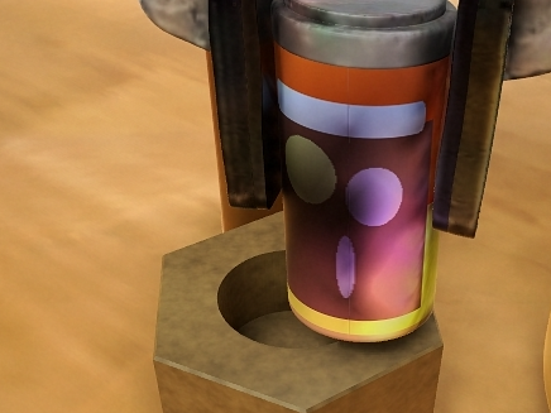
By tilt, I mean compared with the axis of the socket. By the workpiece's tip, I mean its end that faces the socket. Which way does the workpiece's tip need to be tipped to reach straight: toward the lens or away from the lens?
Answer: Away from the lens, by 5°.
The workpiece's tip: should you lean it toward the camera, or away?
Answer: away
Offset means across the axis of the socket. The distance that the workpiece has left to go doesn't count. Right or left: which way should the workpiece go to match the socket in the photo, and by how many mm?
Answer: Left, 12 mm
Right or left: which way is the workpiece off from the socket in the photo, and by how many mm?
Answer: Right, 12 mm
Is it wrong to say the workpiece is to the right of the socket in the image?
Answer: No
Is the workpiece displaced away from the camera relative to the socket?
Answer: No
